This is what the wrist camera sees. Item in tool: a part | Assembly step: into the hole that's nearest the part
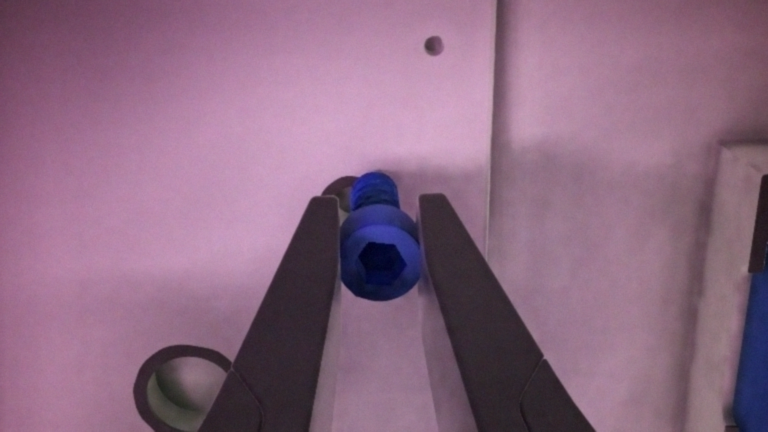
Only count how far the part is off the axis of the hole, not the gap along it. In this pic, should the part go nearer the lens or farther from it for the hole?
Farther

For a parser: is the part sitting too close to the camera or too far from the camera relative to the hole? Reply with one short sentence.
It is too close to the camera.

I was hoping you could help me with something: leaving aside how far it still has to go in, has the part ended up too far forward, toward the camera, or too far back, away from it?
forward

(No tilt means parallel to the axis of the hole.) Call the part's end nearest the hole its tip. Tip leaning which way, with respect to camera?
Toward the camera.

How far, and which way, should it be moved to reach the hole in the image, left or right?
3.4 mm left

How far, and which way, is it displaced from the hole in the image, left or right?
3.4 mm right

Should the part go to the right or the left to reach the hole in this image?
The left
